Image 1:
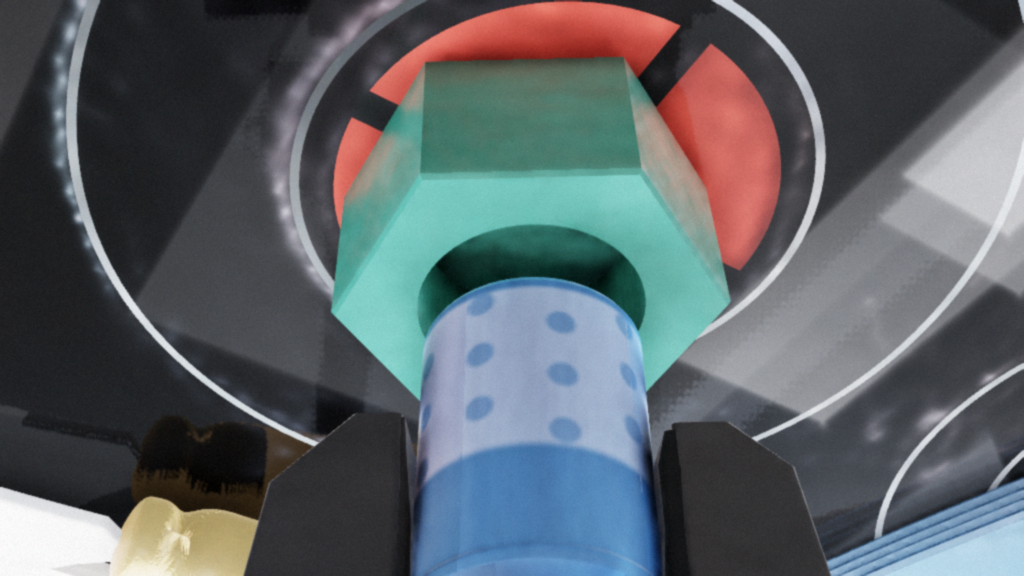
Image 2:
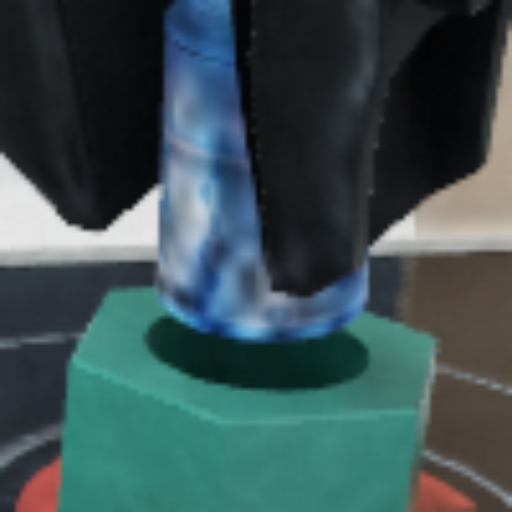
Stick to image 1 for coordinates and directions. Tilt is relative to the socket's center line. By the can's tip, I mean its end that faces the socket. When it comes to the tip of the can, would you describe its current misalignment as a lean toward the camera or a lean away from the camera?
Toward
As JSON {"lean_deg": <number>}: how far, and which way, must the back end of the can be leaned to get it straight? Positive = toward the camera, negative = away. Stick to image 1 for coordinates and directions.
{"lean_deg": 3}
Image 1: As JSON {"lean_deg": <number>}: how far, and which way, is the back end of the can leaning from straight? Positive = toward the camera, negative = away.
{"lean_deg": -3}
